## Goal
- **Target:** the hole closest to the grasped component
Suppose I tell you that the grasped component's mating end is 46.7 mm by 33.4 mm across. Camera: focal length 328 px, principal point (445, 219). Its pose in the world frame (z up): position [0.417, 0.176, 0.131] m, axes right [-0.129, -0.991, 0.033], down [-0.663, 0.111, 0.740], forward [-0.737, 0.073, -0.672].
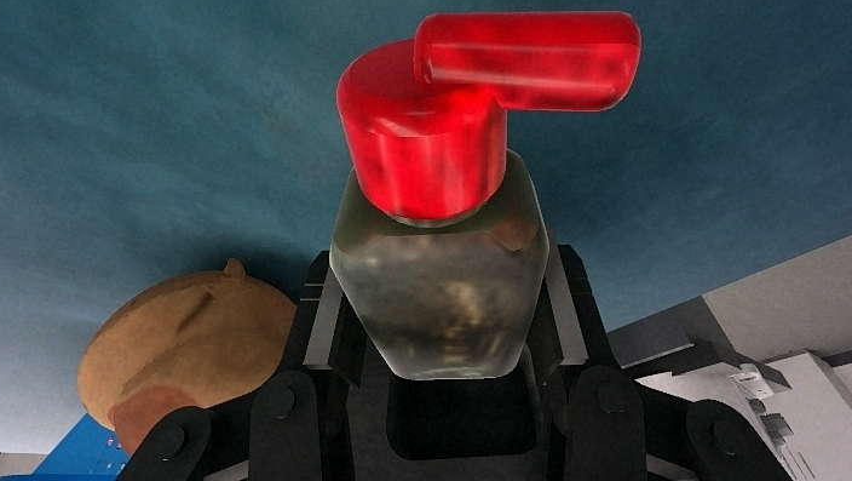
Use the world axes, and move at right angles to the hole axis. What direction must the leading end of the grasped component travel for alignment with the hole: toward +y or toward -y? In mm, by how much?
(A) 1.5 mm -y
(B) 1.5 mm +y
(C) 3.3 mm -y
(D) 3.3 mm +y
A

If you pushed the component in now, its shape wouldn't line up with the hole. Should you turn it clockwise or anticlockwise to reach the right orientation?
Turn it anticlockwise.

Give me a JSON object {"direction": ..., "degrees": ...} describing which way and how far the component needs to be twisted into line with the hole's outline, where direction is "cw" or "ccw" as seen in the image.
{"direction": "ccw", "degrees": 2}

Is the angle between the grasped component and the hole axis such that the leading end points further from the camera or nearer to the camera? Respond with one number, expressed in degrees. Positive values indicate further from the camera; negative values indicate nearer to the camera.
1

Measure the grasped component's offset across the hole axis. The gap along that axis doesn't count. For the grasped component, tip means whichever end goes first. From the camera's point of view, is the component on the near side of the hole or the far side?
The far side.

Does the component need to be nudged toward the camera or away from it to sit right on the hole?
Toward it

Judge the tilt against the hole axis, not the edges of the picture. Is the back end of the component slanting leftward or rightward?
It slants rightward.

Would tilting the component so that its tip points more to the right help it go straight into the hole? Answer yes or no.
yes

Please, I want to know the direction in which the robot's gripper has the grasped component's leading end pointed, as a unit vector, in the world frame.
[-1.00, 0.06, -0.01]

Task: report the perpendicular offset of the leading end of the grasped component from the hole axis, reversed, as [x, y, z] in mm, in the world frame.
[0.0, -1.5, 17.8]

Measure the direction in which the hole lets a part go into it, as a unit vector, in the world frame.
[-1.00, 0.00, 0.00]

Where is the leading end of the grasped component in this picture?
(452, 333)

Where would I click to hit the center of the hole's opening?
(461, 389)

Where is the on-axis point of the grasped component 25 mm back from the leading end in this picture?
(448, 302)

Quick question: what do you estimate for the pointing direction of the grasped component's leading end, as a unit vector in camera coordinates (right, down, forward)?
[0.07, 0.66, 0.75]

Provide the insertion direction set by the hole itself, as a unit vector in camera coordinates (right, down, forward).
[0.13, 0.66, 0.74]

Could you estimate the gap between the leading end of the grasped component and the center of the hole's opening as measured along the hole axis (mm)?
5.2 mm

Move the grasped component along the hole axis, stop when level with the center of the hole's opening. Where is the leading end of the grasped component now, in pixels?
(454, 339)

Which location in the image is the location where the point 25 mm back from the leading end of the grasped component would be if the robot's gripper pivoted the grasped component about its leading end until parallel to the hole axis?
(444, 301)
